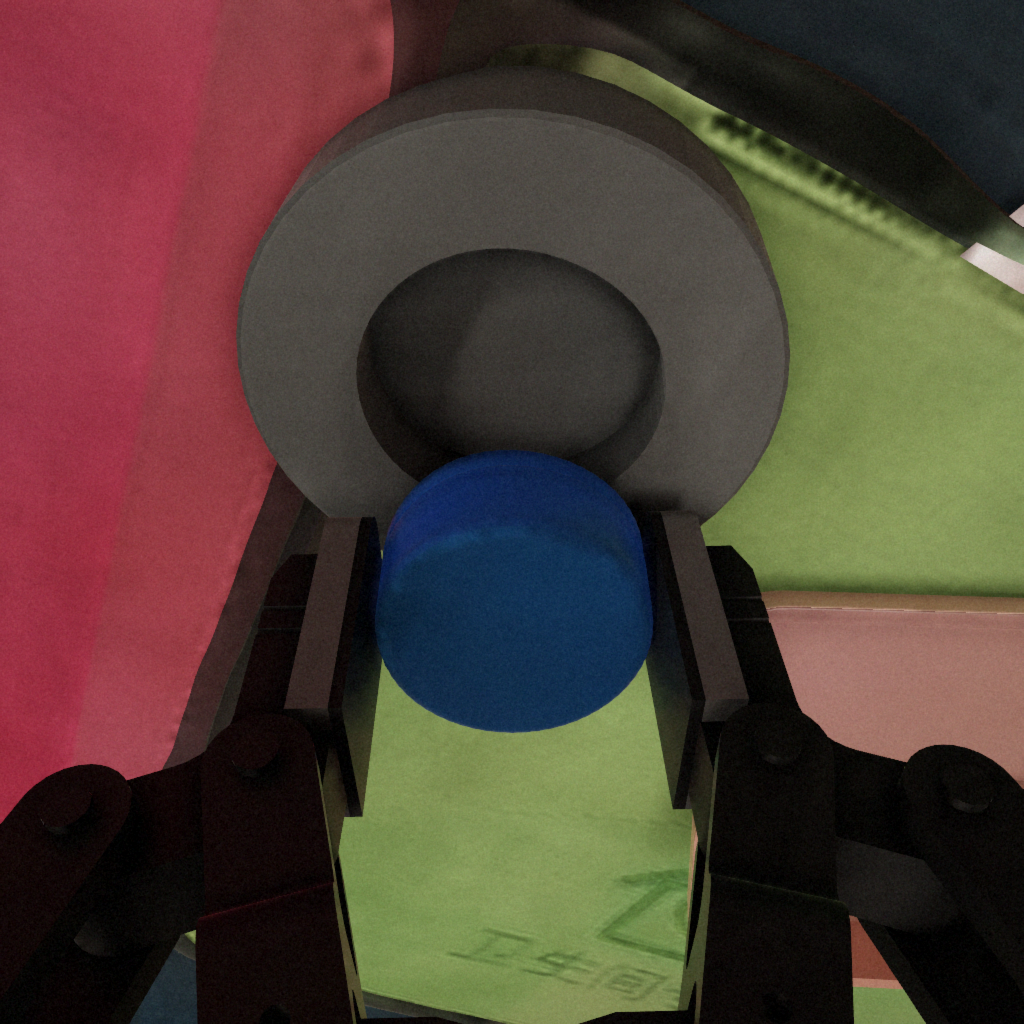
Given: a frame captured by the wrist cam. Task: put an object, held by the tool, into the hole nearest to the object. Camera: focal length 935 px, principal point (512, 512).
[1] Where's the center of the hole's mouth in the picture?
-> (509, 393)
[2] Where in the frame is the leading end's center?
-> (513, 558)
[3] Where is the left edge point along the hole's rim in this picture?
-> (354, 379)
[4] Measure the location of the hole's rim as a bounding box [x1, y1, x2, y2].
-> [357, 248, 665, 510]
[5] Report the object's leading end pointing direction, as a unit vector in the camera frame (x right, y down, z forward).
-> [0.00, -0.55, 0.83]
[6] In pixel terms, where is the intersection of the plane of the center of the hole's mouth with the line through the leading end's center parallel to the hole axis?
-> (514, 543)
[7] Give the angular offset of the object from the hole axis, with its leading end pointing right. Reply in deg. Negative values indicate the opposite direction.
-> -3
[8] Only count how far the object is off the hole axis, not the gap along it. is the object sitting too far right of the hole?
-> yes
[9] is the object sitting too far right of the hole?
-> yes
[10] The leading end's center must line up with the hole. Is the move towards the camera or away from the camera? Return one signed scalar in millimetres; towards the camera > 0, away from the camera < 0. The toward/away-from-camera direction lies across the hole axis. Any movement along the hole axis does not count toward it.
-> +29
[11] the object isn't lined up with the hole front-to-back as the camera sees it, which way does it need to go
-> forward, toward the camera
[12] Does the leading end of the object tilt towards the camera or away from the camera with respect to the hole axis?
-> Away
